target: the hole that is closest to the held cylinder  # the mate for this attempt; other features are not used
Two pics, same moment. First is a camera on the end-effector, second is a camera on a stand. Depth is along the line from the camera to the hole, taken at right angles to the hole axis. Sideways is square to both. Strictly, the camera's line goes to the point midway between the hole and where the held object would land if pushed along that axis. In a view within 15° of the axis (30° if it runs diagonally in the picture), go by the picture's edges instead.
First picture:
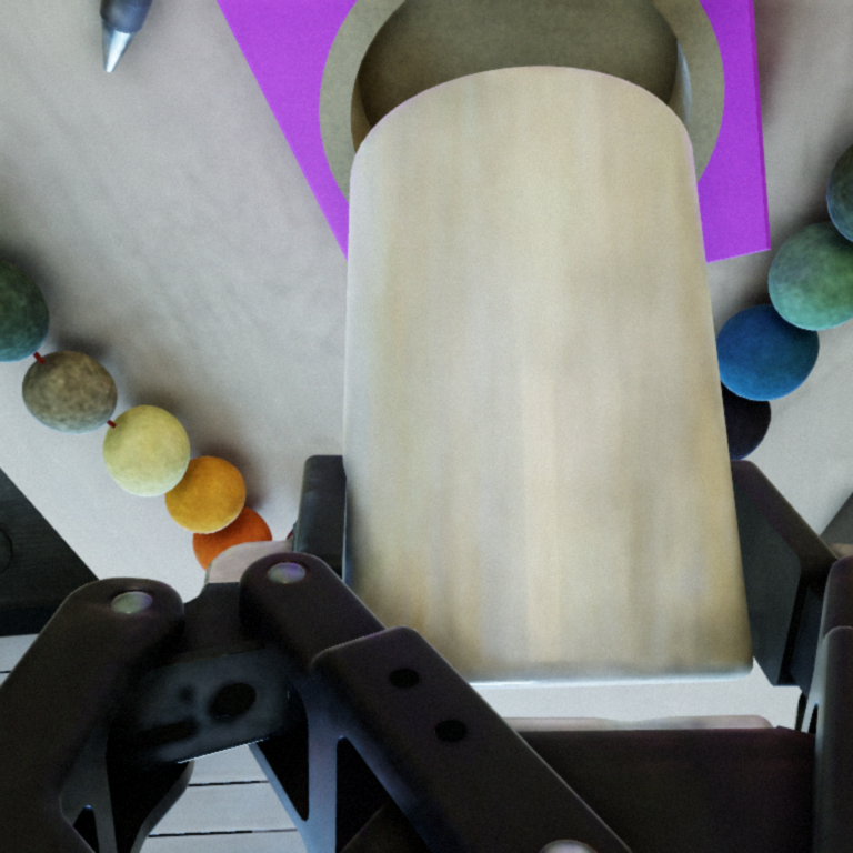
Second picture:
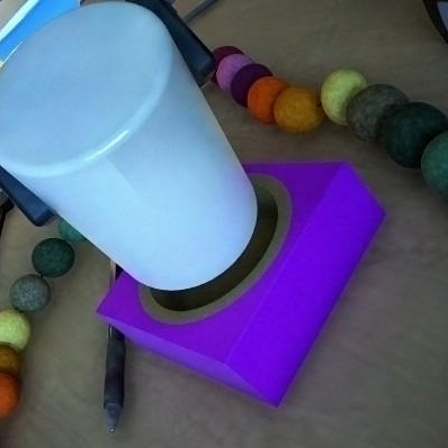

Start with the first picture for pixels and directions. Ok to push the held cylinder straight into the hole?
Not yet. Swing the held cylinder's rear end 23° to the near side, pivoting on its leading end. Then push it straight in.
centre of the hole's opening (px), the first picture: [518, 128]
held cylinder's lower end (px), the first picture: [518, 172]
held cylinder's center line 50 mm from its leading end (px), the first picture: [532, 423]
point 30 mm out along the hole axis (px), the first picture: [524, 220]
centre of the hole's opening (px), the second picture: [209, 244]
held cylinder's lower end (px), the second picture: [184, 222]
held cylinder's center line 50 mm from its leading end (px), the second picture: [132, 157]
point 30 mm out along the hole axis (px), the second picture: [165, 201]
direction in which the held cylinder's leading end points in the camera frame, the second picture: [0.44, 0.44, 0.78]
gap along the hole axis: 16 mm
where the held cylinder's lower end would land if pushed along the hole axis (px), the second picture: [207, 245]
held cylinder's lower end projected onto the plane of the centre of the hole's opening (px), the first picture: [516, 125]
